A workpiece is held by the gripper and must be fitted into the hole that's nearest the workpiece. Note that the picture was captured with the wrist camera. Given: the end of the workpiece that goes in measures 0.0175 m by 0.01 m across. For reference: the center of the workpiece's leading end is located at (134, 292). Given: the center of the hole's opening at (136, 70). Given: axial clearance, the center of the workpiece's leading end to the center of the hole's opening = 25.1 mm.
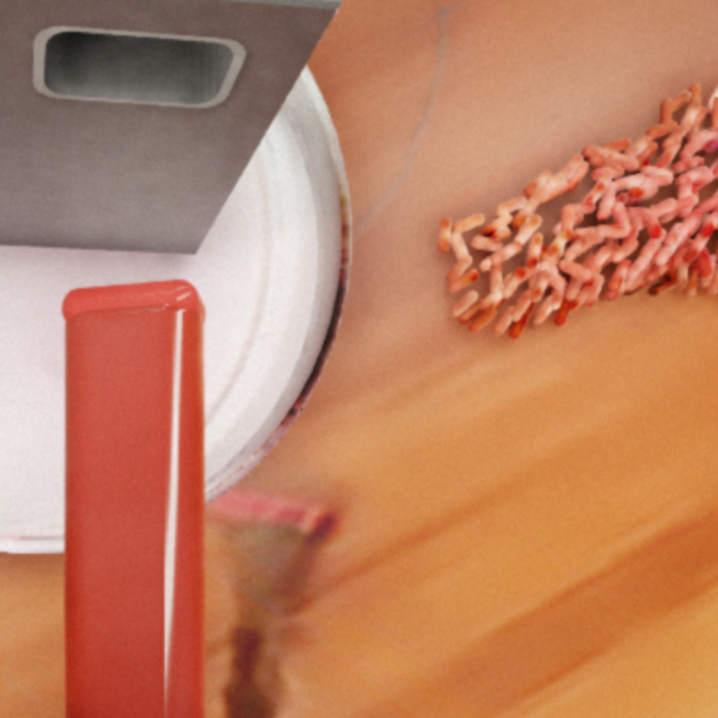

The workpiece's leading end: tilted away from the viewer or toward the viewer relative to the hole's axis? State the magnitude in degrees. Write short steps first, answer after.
If it were straight, the workpiece would be seen about 74° from end-on
It's seen about 70° from end-on
Its rear end leans 74 - 70 = 4° toward the viewer, so its leading end points away from the viewer
Answer: 4° away

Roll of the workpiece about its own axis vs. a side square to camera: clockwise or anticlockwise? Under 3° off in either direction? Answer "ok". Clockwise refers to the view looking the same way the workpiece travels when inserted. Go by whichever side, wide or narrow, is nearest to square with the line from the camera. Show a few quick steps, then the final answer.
Across its leading end, its midline runs from (70, 297) to (201, 286)
Square to the camera, that would run from (67, 292) to (201, 292)
So it's rolled about 14° anticlockwise
Answer: Anticlockwise

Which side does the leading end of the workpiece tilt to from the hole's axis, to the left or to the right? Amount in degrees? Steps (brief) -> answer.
Leading end at (134, 292)
50 mm back along its center line: (134, 686)
If it were straight, that would be at (132, 684)
The difference has a component of 2.6 px to the right
At about 7.84 px/mm, that's 2.6 / 7.84 = 0.3 mm
Its rear end leans asin(0.3 / 50) = 0° that way
Answer: 0°

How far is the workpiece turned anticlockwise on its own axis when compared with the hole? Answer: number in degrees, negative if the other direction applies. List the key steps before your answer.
Across its leading end, its midline runs from (70, 297) to (201, 286)
Matched to the hole, that would run from (67, 289) to (200, 295)
So it's rolled about 21° anticlockwise
Answer: 21

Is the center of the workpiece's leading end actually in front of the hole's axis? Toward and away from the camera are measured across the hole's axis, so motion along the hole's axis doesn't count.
No

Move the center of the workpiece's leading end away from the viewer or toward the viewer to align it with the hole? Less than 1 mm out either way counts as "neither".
Toward

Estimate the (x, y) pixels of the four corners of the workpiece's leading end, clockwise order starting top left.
(58, 284), (194, 272), (207, 299), (81, 310)
